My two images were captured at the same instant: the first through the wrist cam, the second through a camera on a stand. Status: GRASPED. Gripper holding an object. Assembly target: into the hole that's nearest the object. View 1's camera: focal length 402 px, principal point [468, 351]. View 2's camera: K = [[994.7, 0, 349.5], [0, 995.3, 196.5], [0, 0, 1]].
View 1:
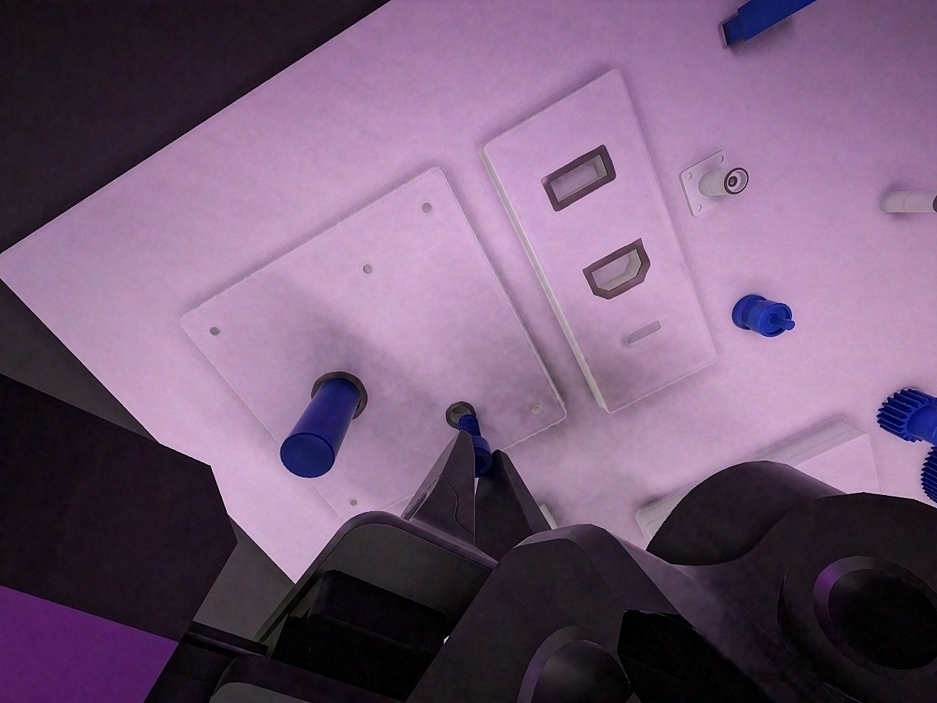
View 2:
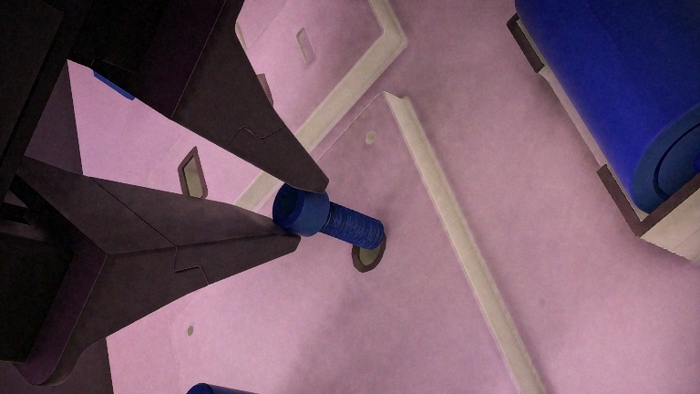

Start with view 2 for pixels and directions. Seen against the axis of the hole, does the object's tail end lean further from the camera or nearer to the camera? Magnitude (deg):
0°

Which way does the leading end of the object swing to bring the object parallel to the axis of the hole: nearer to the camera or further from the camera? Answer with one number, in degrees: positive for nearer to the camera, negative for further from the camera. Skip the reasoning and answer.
0

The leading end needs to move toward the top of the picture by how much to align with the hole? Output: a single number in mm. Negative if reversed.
-3.8

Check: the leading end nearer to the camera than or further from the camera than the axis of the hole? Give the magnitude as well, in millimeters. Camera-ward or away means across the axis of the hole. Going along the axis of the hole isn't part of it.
1.2 mm nearer
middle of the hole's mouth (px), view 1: [460, 415]
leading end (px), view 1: [468, 422]
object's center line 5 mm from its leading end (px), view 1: [468, 428]
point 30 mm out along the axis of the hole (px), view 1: [465, 457]
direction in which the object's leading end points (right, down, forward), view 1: [-0.07, -0.33, 0.94]
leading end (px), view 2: [373, 234]
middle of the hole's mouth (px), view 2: [368, 248]
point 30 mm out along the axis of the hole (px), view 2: [277, 218]
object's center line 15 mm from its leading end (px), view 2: [329, 219]
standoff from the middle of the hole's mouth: 1.0 mm
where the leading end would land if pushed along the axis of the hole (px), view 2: [375, 235]
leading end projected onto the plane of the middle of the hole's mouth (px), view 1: [467, 421]

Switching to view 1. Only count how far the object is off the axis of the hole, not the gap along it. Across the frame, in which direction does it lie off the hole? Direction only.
right

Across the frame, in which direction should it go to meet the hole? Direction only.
left
